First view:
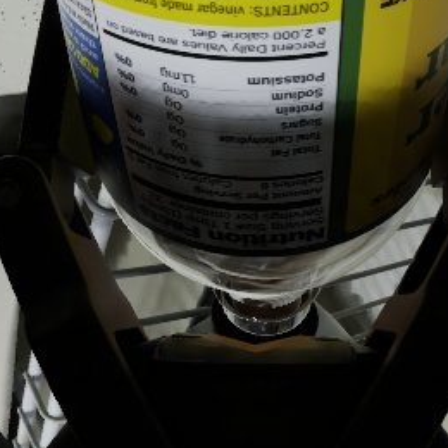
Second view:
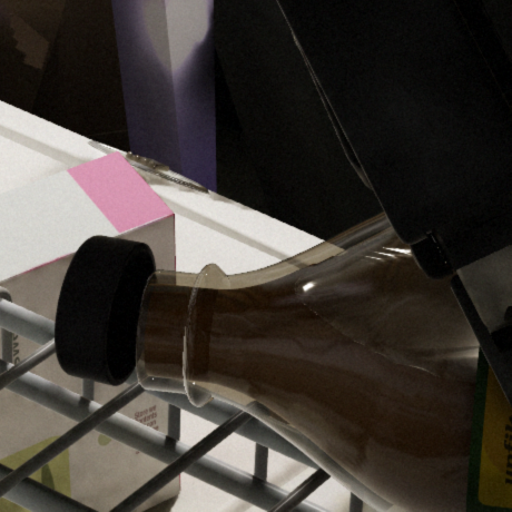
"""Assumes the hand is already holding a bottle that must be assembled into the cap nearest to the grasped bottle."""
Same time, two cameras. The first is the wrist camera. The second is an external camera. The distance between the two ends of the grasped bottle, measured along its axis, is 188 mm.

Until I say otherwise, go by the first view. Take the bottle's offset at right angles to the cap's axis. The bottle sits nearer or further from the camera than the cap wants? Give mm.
Further, 2.1 mm.

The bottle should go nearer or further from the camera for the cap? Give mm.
Nearer, 2.1 mm.

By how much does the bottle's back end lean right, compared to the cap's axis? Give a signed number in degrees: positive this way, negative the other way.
-6

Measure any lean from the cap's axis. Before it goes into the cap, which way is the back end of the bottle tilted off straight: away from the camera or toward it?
The back end is tilted 7° toward the camera.

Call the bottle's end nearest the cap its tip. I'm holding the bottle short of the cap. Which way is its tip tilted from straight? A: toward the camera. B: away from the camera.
B
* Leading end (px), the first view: x=266, y=299
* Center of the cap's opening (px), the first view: x=265, y=313
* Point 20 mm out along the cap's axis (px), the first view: x=273, y=268
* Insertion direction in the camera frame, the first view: [-0.15, 0.82, 0.55]
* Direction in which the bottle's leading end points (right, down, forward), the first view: [-0.04, 0.77, 0.63]
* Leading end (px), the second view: x=147, y=328
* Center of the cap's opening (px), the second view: x=130, y=314
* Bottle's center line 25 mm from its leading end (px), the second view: x=268, y=340
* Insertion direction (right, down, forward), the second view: [-0.92, -0.18, 0.34]
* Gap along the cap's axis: 0.0041 m
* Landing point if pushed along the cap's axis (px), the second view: x=128, y=325
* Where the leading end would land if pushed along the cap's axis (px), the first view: x=265, y=307

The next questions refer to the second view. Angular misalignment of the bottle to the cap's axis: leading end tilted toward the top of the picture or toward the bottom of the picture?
Down
